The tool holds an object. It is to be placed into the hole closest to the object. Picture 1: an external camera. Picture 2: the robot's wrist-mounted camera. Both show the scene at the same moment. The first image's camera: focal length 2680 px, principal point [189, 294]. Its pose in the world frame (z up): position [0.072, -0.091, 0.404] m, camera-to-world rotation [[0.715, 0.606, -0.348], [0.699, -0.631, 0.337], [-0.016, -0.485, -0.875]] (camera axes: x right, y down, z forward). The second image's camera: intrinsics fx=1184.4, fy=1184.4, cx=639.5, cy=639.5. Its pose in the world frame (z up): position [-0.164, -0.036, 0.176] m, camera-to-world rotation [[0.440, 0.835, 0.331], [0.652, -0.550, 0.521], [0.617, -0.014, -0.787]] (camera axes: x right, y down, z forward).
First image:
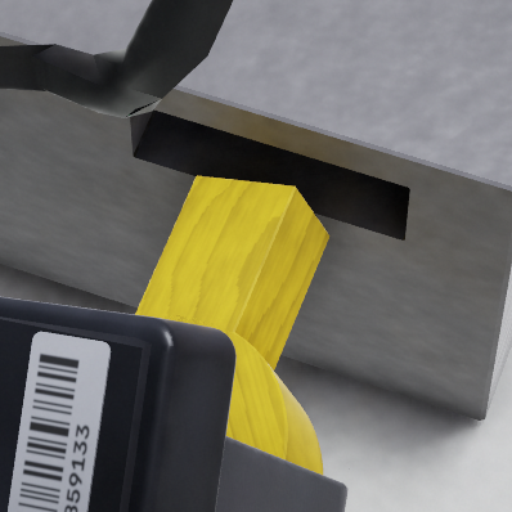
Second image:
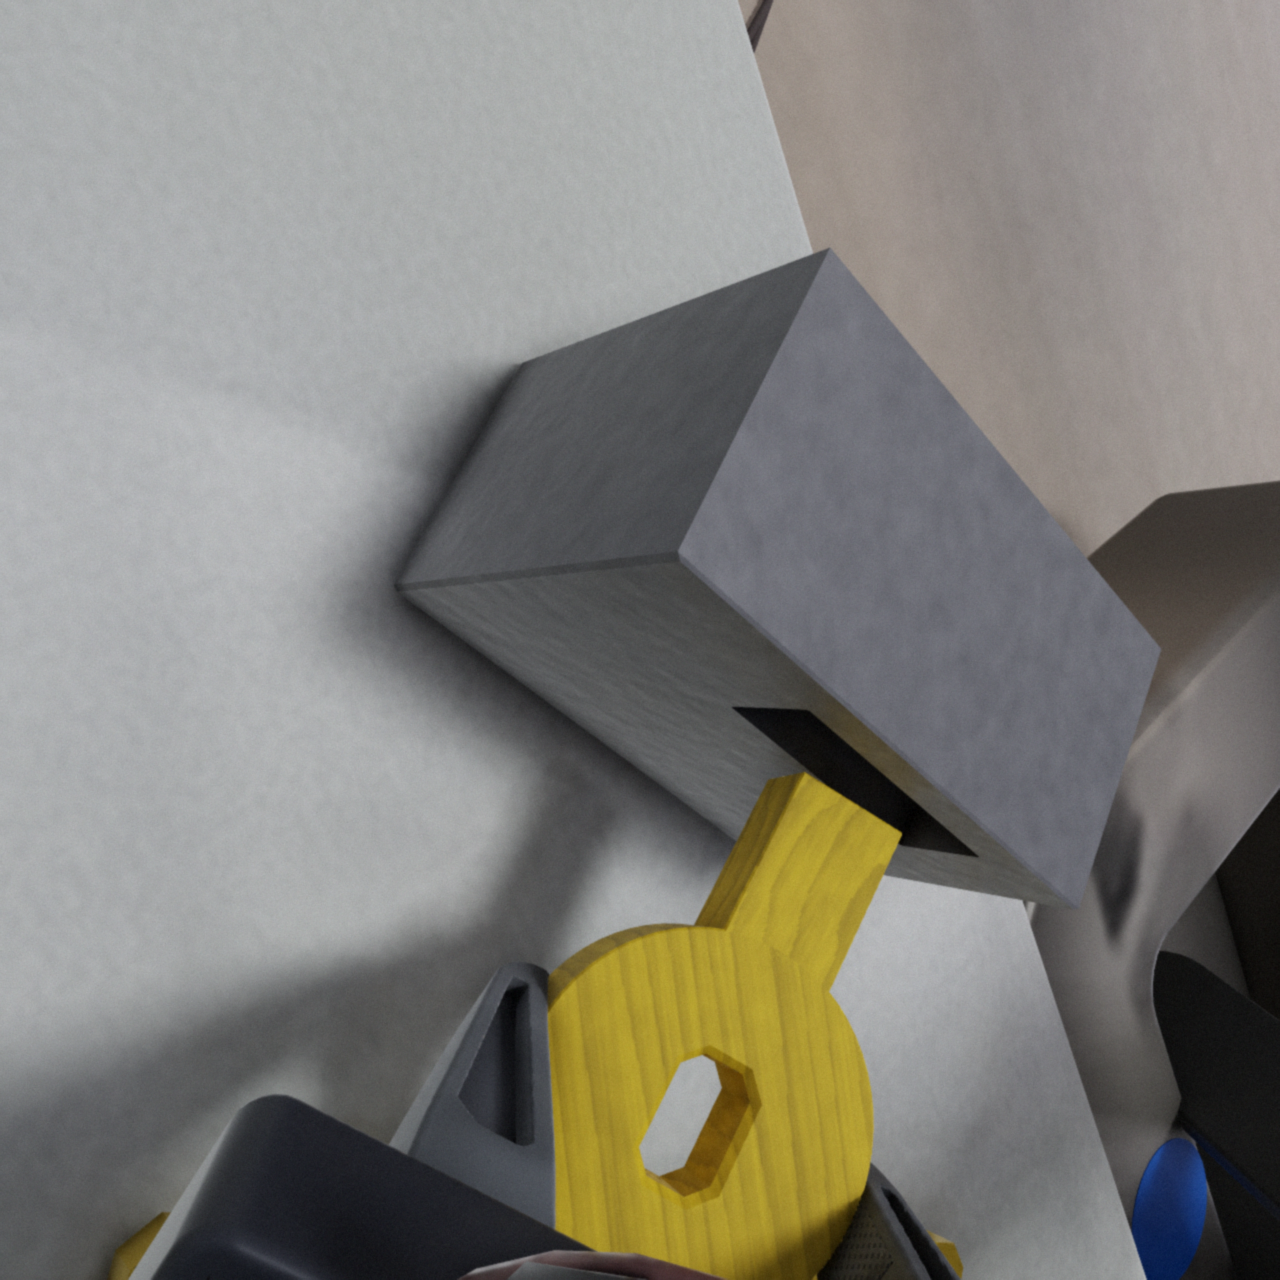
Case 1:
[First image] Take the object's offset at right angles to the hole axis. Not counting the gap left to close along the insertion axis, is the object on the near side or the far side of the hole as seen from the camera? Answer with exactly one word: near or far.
far
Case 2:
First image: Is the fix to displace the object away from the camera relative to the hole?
No
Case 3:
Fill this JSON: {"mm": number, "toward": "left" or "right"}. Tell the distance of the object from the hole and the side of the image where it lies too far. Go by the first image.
{"mm": 1.3, "toward": "right"}
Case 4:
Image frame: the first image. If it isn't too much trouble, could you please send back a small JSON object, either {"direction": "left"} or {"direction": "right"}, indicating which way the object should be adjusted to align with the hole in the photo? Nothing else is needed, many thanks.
{"direction": "left"}
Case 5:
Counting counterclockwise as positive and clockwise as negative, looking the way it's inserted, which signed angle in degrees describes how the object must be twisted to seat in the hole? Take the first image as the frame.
-23.7°
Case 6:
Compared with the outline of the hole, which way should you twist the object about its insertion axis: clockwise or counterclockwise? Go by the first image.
Twist it clockwise.
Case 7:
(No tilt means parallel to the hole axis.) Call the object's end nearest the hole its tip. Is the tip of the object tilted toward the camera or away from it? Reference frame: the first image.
toward
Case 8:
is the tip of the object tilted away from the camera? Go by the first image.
no
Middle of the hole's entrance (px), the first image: [267, 172]
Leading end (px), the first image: [263, 205]
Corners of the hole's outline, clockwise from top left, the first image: [128, 102], [410, 188], [404, 241], [132, 157]
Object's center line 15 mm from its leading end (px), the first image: [228, 287]
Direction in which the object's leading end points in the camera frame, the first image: [0.37, -0.85, 0.39]
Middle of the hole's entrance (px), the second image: [859, 784]
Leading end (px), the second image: [833, 804]
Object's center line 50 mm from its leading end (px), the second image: [682, 1116]
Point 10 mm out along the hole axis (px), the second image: [834, 843]
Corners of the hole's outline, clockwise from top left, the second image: [730, 706], [808, 709], [980, 857], [900, 845]
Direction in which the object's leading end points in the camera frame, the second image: [0.47, -0.83, 0.30]
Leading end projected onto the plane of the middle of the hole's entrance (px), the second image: [842, 784]
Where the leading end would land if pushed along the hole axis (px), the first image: [271, 186]
